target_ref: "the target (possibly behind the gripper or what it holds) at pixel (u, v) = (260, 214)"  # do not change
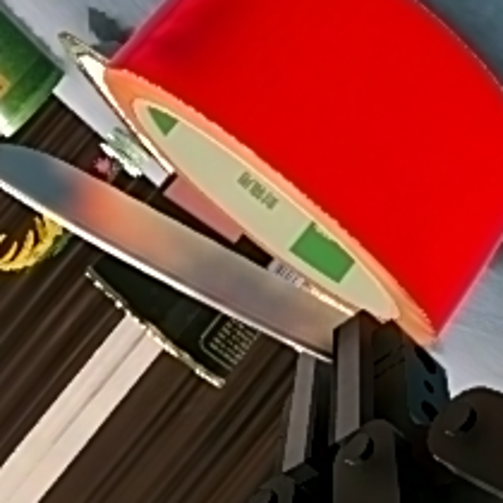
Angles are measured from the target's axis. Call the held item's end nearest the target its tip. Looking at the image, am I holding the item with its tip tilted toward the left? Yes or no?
Yes
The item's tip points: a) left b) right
a
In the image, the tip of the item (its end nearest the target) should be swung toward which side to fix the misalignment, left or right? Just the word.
right
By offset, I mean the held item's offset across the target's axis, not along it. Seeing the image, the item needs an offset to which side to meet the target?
The right
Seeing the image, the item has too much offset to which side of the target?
The left
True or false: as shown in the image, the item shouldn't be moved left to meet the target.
True
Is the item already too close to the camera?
No
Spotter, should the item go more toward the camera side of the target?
Yes
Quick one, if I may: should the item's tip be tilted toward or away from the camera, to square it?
Away
